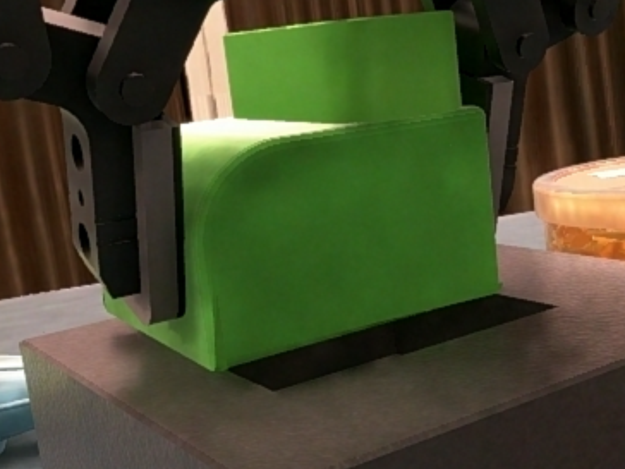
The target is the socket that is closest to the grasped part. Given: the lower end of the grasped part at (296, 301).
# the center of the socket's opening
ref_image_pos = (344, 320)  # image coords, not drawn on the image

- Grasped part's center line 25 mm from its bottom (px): (281, 185)
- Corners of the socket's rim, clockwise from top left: (143, 333), (387, 272), (559, 306), (278, 393)
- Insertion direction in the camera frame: [0.11, 0.98, 0.18]
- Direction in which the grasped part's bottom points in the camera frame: [0.09, 0.97, 0.20]
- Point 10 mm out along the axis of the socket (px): (338, 274)
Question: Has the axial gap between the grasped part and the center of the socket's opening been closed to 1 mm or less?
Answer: No
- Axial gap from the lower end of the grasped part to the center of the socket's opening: 5.1 mm
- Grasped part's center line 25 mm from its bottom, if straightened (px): (280, 185)
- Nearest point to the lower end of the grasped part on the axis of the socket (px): (341, 297)
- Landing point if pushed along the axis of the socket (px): (299, 324)
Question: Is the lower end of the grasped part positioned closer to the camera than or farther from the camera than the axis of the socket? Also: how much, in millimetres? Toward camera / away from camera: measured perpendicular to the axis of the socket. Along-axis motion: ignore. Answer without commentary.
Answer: 1.7 mm farther
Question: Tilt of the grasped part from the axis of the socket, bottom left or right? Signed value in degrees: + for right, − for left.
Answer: -1
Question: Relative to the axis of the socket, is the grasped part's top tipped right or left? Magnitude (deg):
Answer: 1 degree right
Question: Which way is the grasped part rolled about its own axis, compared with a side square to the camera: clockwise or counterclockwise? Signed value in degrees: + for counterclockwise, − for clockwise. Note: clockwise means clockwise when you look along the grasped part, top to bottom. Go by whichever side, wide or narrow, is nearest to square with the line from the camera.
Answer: 25
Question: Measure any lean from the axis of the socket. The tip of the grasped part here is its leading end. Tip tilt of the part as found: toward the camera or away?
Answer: As found, the tip is tilted 2° away from the camera.
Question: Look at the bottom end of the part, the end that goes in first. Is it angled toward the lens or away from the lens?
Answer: away
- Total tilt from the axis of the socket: 2 degrees
